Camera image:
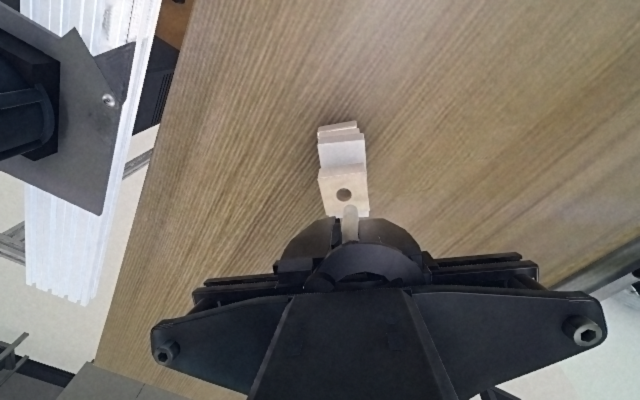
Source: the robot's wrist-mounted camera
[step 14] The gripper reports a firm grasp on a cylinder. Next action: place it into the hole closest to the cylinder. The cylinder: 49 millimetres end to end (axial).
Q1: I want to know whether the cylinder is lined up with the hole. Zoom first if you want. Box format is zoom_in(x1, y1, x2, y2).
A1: zoom_in(300, 170, 400, 270)
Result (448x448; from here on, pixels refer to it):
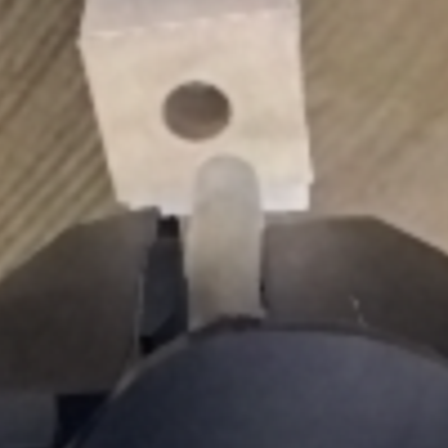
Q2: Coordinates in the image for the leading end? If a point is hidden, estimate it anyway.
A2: (225, 186)
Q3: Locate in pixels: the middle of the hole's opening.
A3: (196, 112)
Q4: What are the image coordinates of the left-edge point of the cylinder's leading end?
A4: (191, 186)
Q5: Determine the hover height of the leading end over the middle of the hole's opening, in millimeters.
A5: 18.5 mm
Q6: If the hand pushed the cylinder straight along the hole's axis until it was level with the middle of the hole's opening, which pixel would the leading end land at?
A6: (223, 114)
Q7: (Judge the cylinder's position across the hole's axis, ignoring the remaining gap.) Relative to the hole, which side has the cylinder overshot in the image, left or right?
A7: Right
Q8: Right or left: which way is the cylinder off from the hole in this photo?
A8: It's off to the right.
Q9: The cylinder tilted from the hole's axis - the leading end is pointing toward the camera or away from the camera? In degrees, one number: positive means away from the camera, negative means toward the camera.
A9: 16
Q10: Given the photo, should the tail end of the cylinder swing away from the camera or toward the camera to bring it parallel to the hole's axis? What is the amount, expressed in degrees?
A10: Away, 16 degrees
